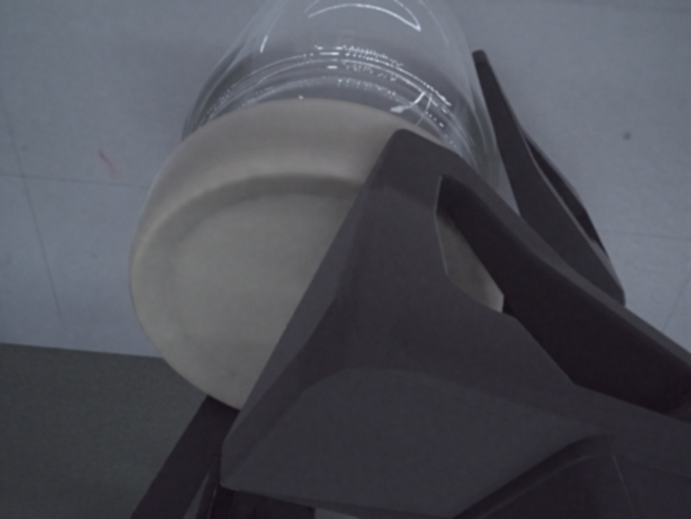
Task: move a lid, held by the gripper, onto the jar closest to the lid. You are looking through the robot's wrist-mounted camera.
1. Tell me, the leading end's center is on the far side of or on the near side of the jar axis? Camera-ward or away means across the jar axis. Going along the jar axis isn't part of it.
Far side
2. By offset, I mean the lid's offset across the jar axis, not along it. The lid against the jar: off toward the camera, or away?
away
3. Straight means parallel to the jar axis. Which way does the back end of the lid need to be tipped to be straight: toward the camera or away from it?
The back end needs to be tipped toward the camera.
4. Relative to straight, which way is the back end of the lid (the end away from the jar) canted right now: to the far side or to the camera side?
Far side
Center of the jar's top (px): (330, 226)
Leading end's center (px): (321, 262)
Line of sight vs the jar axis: 33°
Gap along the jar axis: 5.6 mm
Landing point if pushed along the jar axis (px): (323, 248)
